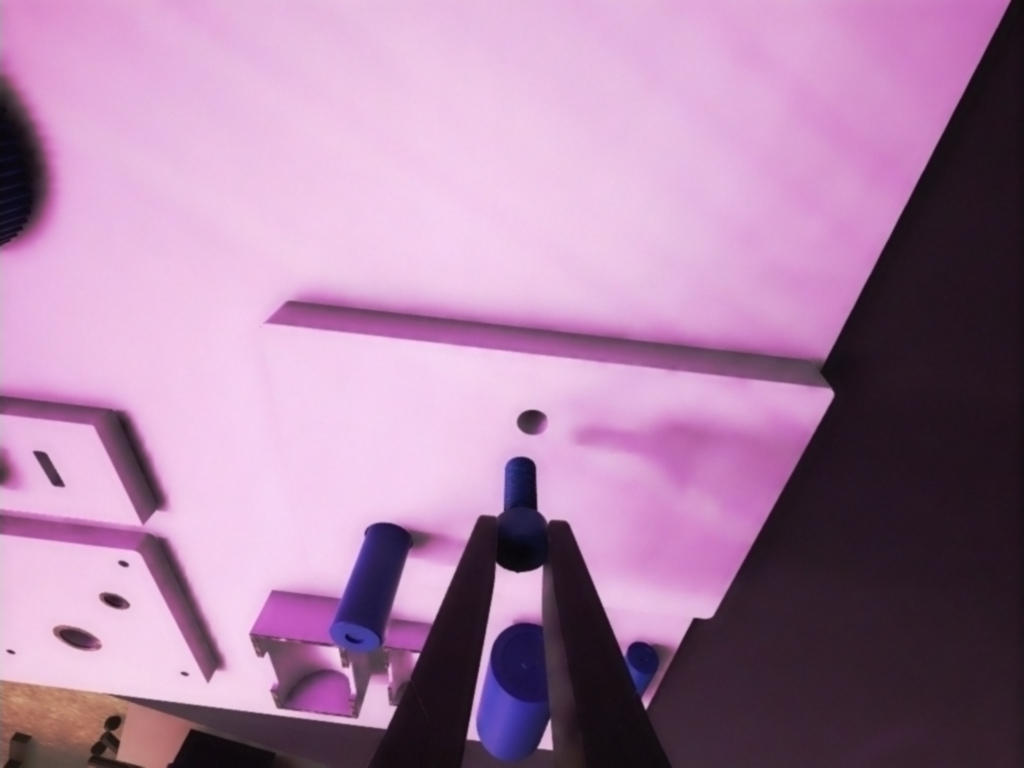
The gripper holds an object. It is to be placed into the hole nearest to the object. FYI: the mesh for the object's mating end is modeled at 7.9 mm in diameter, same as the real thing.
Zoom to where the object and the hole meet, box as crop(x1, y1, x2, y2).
crop(420, 380, 610, 570)
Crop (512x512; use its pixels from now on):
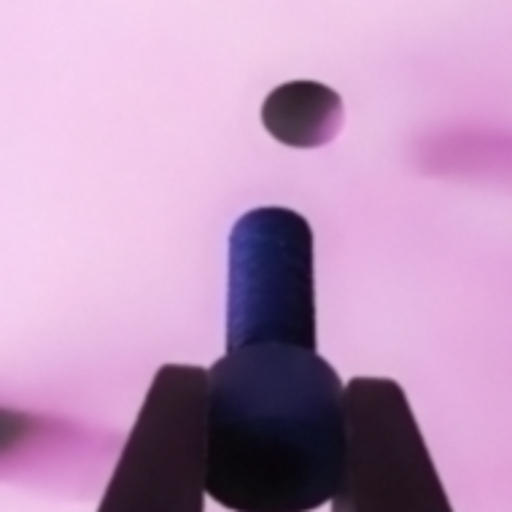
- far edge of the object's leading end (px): (268, 264)
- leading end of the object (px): (270, 234)
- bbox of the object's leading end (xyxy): [229, 202, 312, 264]
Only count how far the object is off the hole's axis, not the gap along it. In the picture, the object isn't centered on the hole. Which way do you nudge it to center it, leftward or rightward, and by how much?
Rightward, 2 mm
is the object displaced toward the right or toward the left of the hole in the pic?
toward the left
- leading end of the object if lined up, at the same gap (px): (297, 217)
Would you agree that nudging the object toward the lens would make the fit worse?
No
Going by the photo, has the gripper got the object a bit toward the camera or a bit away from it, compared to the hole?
A bit away from the camera, 2 mm.
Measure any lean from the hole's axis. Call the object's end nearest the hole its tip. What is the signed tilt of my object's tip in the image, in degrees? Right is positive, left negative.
-4°
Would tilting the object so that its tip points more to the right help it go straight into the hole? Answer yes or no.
yes
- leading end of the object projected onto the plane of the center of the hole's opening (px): (280, 131)
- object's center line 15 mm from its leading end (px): (271, 349)
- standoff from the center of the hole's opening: 16 mm
